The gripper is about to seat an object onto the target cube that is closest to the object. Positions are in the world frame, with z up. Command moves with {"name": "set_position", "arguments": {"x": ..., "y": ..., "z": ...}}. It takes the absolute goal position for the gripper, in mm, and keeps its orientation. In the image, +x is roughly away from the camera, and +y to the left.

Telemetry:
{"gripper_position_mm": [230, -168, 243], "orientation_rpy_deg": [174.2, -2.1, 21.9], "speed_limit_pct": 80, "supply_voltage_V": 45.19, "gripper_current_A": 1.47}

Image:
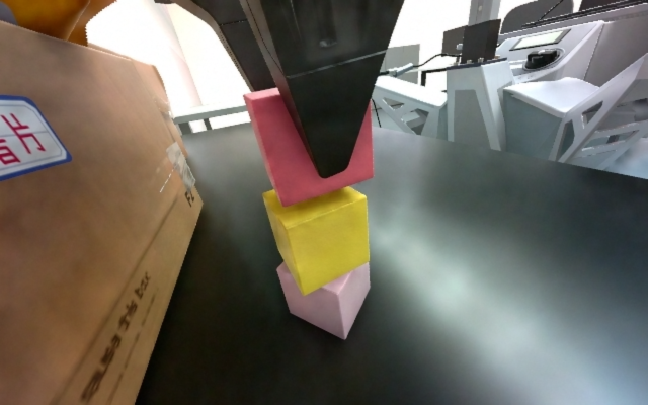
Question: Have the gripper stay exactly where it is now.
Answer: {"name": "set_position", "arguments": {"x": 230, "y": -168, "z": 243}}
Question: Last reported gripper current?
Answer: 1.47 A
